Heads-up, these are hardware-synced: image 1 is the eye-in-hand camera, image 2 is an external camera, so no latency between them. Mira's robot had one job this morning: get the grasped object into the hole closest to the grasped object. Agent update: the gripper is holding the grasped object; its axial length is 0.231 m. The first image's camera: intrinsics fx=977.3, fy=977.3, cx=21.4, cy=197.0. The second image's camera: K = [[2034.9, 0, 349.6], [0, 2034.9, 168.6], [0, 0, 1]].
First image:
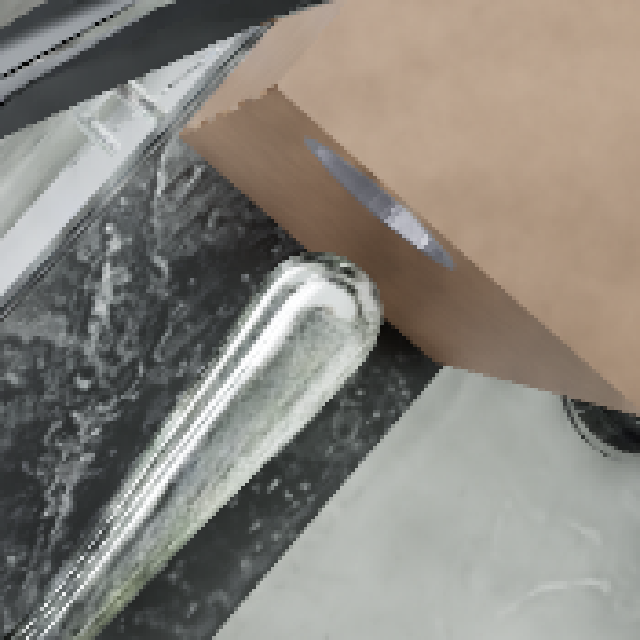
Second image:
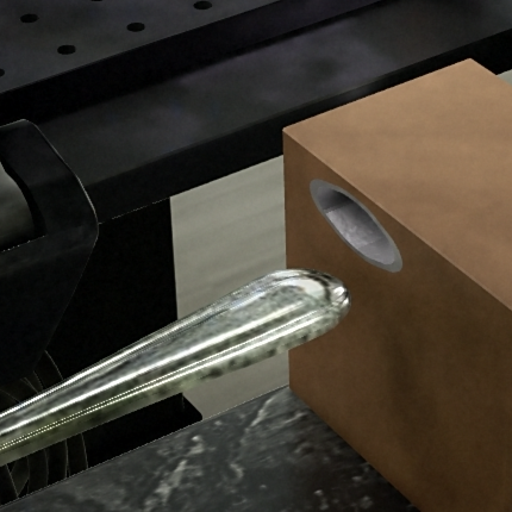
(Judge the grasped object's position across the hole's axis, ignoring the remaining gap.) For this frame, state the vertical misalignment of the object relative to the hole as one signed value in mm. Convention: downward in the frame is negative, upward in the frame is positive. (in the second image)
-10 mm
